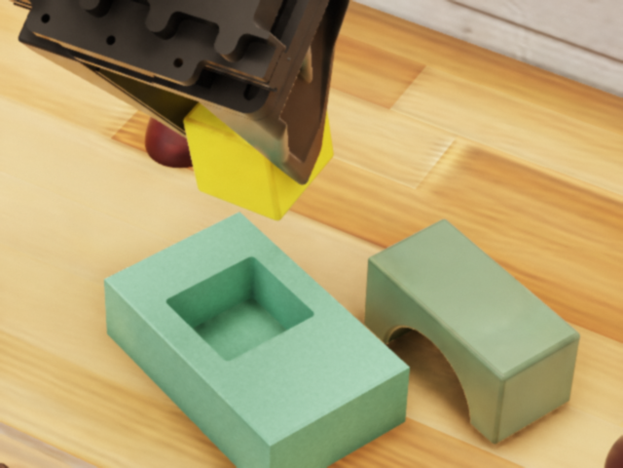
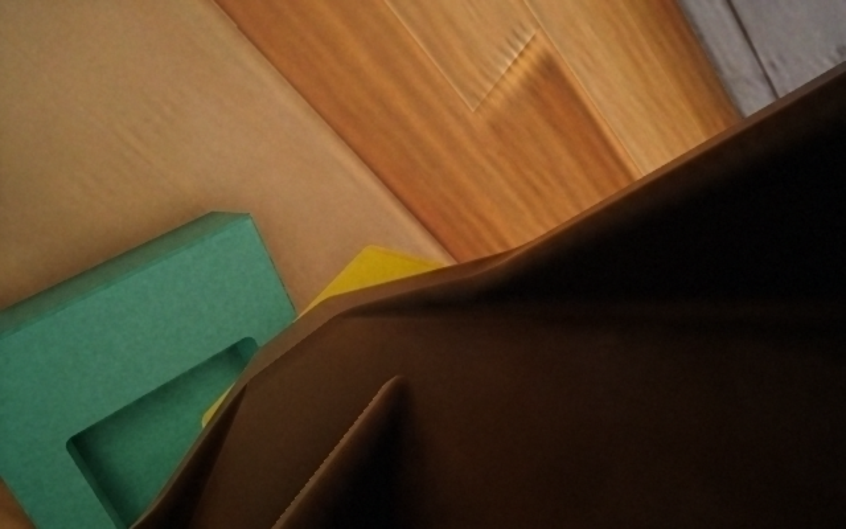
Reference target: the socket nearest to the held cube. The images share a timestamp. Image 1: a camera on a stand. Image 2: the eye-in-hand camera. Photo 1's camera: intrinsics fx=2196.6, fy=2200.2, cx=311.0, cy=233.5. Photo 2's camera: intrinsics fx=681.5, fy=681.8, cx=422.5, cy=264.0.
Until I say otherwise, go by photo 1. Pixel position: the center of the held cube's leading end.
(266, 174)
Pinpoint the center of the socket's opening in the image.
(239, 307)
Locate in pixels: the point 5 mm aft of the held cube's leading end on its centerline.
(264, 161)
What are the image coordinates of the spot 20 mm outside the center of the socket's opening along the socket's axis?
(240, 257)
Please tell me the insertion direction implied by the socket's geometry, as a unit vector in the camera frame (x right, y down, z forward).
[-0.03, 0.73, 0.68]
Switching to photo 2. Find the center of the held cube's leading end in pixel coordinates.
(361, 397)
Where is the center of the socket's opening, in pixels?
(206, 461)
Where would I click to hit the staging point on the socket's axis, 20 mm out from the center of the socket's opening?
(244, 507)
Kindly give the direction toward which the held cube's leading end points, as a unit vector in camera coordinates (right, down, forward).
[-0.41, -0.12, 0.91]
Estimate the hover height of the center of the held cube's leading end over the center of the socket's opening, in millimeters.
34 mm
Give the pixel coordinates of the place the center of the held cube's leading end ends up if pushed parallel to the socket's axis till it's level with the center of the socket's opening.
(270, 348)
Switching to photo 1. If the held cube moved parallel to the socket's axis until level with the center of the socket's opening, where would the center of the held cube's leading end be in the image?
(265, 260)
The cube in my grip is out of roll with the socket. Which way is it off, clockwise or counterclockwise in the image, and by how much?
Counterclockwise, by 19°.
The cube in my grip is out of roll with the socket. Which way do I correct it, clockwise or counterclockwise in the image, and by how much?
Clockwise, by 19°.
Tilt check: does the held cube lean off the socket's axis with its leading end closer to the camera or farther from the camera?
farther
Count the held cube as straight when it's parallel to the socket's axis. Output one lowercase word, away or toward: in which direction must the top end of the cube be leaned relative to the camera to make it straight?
away
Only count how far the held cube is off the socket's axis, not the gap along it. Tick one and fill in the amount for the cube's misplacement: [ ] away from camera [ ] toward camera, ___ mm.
Away from camera, 20 mm
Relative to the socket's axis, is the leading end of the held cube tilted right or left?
right
